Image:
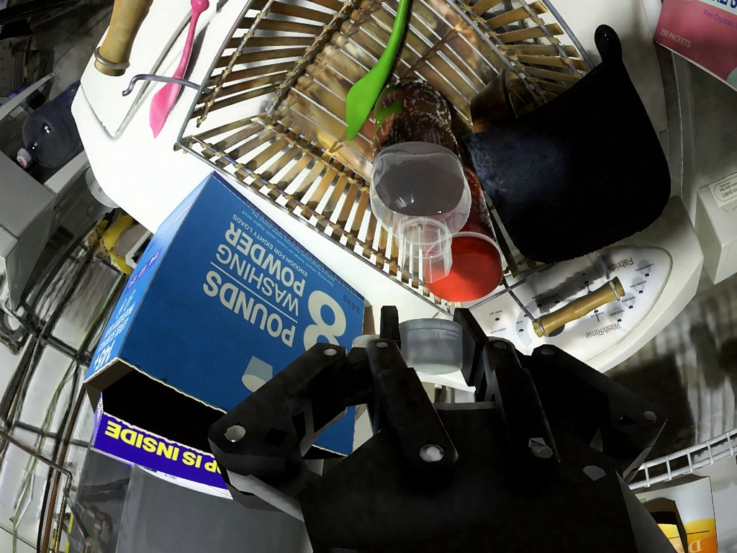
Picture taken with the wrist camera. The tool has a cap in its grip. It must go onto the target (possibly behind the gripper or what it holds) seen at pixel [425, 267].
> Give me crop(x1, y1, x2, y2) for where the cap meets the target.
crop(330, 220, 520, 410)
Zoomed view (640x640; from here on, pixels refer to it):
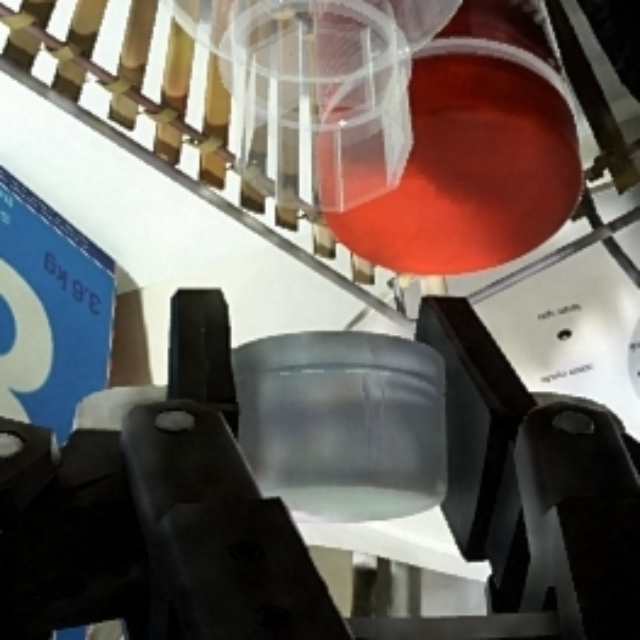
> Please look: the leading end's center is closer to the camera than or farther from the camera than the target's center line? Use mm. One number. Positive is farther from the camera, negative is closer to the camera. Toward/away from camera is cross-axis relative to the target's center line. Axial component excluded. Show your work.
Leading end at (330, 366), target at (322, 157)
Gap along the axis ≈ 31.3 mm
Pushed straight on, it lands at (325, 188)
Its miss has a component of 31.0 px farther from the camera
Scale that way ≈ 4.37 px/mm
Offset = 31.0 / 4.37 = 7.1 mm
Answer: 7.1
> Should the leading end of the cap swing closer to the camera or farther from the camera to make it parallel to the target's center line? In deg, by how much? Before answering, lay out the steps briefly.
Leading end at (330, 366)
10 mm back along its center line: (331, 438)
If it were straight, that would be at (331, 431)
The difference has a component of 8.4 px farther from the camera
At about 3.52 px/mm, that's 8.4 / 3.52 = 2.4 mm
Its back end leans asin(2.4 / 10) = 14° that way, so its leading end points closer to the camera
Answer: farther, 14°
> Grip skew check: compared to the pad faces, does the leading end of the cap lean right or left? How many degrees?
right, 1°
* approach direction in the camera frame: [0.08, -0.77, 0.63]
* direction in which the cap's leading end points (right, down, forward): [0.05, -0.90, 0.43]
